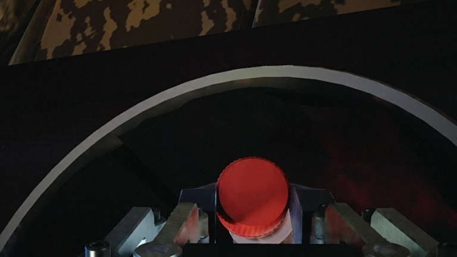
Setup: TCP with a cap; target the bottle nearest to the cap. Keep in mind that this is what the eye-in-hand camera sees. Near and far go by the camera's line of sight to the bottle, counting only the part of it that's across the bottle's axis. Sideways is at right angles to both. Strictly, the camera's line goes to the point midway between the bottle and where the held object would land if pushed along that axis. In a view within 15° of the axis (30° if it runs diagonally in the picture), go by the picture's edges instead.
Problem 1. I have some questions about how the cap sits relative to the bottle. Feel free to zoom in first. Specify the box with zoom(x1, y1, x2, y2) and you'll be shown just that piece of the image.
zoom(200, 127, 330, 257)
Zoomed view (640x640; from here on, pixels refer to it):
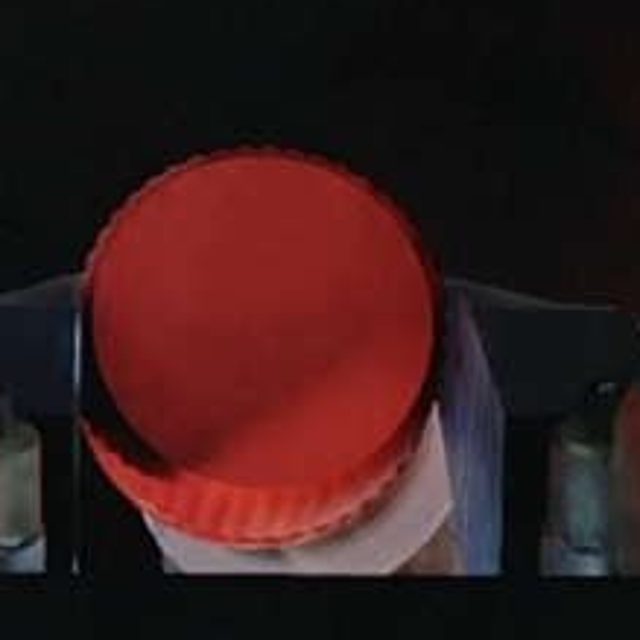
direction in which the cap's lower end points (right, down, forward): [-0.02, 0.36, 0.93]
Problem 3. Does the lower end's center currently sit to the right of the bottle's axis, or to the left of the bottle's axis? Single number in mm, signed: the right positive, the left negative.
0
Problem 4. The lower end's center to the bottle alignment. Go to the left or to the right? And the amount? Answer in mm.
0 mm
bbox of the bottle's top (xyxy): [131, 264, 472, 601]
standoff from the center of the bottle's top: 12 mm
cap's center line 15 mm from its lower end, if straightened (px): (184, 292)
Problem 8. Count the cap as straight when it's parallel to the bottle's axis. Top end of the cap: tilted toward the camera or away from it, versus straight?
Toward
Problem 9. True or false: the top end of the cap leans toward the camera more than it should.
True
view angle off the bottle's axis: 32°
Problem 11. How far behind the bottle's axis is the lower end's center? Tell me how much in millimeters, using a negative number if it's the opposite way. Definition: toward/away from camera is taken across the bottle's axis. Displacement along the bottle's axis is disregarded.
0
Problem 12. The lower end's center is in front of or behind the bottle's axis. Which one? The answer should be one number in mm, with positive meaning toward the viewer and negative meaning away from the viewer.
0
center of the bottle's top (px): (298, 427)
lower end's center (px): (250, 370)
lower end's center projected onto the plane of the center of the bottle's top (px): (300, 429)
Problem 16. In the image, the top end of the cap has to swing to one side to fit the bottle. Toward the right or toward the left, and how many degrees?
Toward the left, 11°
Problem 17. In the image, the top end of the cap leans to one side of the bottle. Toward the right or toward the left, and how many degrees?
Toward the right, 11°
